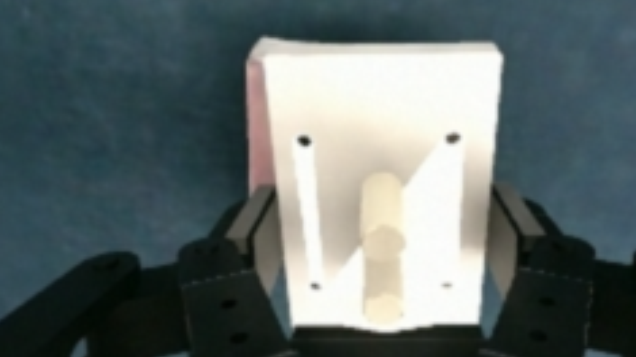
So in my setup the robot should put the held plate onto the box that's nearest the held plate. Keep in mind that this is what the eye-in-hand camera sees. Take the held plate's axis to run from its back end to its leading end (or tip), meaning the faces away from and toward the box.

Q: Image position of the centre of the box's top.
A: [329, 176]

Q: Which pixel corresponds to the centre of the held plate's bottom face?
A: [383, 202]

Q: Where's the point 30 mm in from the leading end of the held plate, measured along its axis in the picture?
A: [384, 268]

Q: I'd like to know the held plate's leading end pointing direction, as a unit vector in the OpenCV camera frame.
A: [0.00, -0.41, 0.91]

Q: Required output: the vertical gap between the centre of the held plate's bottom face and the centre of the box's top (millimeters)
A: 11.1 mm

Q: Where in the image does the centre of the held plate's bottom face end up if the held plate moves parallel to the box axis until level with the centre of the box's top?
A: [383, 182]

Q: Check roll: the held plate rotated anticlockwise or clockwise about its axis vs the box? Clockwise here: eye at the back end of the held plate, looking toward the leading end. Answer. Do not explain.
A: Anticlockwise

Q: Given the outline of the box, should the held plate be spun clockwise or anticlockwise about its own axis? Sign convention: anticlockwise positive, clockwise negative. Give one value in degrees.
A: -6

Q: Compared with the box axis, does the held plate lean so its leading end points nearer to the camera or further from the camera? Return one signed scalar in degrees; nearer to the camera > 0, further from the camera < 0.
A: -1

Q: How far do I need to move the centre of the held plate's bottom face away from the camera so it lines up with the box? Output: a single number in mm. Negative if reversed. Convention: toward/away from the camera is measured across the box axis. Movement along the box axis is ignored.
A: -0.8
